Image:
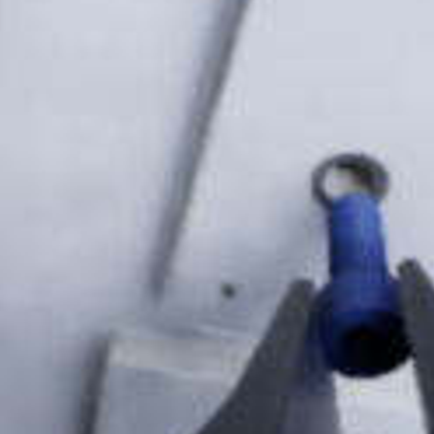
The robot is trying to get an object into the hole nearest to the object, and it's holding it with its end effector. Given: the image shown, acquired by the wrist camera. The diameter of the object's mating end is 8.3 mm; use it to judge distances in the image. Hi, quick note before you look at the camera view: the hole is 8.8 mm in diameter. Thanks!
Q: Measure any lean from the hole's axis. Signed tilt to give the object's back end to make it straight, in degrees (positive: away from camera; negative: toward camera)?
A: +4°
